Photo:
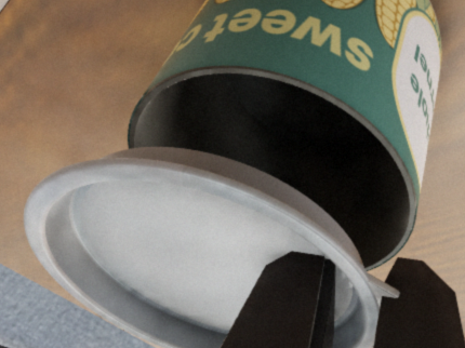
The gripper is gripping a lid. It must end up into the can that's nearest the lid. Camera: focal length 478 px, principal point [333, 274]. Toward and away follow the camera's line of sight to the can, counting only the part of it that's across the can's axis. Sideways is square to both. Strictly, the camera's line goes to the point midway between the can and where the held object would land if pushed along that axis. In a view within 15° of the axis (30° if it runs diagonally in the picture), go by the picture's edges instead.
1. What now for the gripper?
Tilt the lid's back end 3.0° to the far side, pivoting on its leading end. Shift the lid 5 mm right. Then slide it straight in.
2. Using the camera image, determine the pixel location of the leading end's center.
[221, 263]
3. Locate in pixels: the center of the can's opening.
[271, 197]
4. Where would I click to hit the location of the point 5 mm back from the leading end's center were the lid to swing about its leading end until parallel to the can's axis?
[213, 283]
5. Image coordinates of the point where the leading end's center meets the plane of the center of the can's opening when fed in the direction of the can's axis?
[252, 189]
